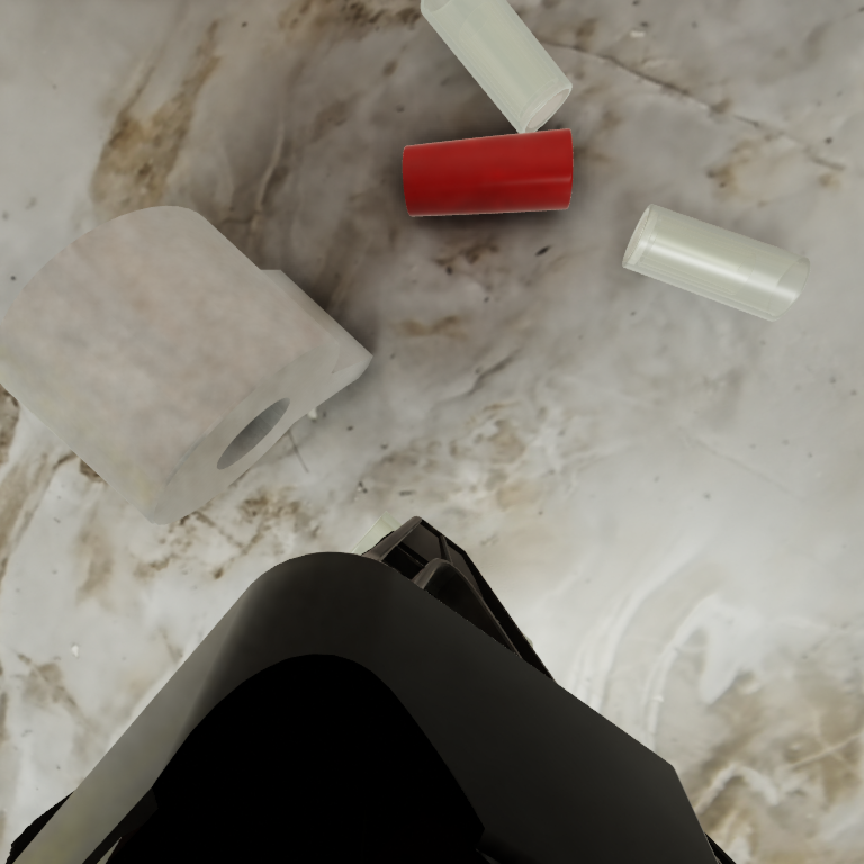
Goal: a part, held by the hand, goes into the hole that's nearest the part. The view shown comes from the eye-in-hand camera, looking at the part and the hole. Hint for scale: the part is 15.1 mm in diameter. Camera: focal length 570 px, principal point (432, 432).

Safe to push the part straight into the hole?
No. Shift the part 2 mm up in the image. Then guide it straight in.
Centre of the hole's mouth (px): (254, 433)
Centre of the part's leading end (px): (358, 541)
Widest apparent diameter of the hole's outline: 101 px
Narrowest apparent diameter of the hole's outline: 21 px
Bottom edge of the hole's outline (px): (218, 469)
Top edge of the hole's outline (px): (290, 399)
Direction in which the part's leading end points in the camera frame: [-0.75, -0.66, 0.01]
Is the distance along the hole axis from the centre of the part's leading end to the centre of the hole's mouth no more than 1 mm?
No
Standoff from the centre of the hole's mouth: 28 mm
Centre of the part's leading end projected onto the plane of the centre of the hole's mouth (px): (248, 439)
